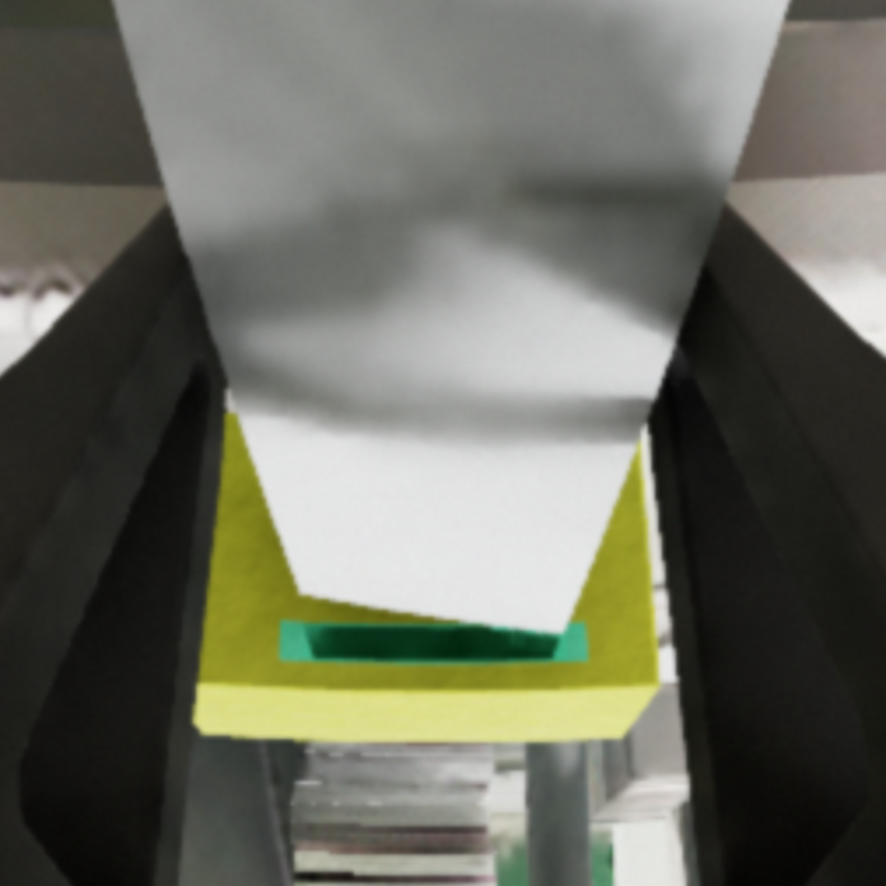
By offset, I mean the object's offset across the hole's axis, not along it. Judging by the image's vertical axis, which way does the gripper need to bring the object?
Down

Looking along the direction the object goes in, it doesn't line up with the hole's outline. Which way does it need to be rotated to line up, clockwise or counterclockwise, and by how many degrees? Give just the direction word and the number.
counterclockwise 9.2

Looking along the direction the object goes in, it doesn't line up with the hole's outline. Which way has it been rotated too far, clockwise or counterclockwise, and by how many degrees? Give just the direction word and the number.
clockwise 9.2

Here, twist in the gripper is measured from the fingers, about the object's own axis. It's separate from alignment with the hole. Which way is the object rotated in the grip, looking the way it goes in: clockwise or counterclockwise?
clockwise

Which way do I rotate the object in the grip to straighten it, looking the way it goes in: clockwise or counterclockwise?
counterclockwise

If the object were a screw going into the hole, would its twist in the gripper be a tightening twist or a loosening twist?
It would be a tightening twist of 9.3 degrees.
